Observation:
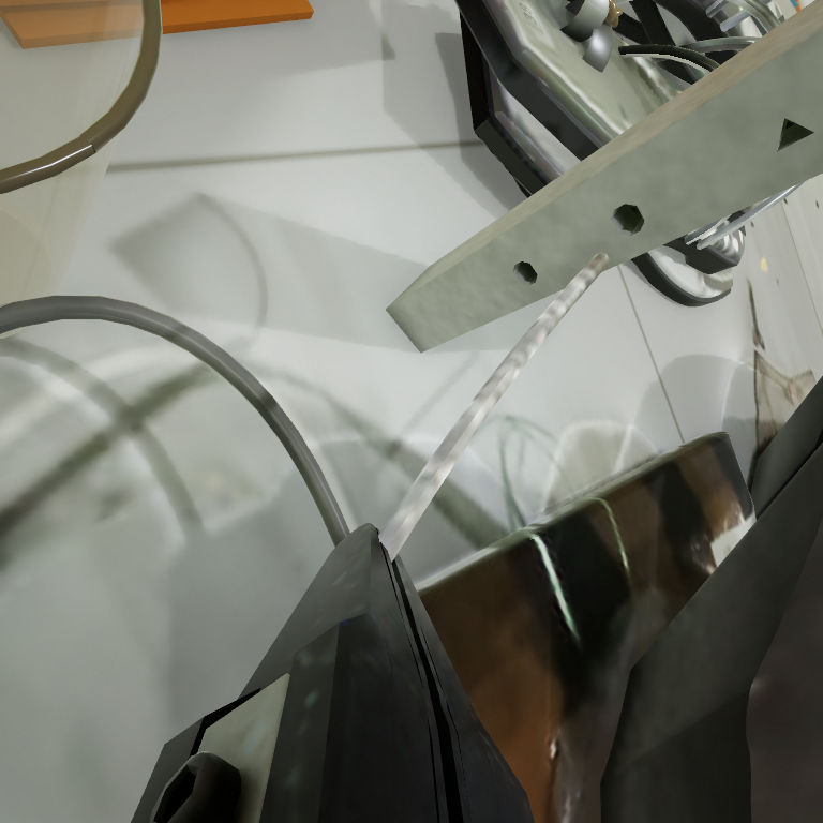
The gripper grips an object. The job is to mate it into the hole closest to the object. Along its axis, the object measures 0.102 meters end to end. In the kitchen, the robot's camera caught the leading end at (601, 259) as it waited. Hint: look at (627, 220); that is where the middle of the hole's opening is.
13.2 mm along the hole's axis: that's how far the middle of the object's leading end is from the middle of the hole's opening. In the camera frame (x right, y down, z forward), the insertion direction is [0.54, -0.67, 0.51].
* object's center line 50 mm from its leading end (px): (503, 397)
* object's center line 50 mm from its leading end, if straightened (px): (509, 398)
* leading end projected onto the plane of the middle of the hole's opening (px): (619, 232)
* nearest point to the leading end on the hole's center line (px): (609, 246)
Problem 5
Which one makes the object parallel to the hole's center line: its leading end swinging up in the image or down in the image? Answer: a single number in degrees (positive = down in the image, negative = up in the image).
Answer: +1
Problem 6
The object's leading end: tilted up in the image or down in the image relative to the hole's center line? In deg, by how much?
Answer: up, 1°
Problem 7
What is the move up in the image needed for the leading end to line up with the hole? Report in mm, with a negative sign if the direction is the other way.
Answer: +3.5
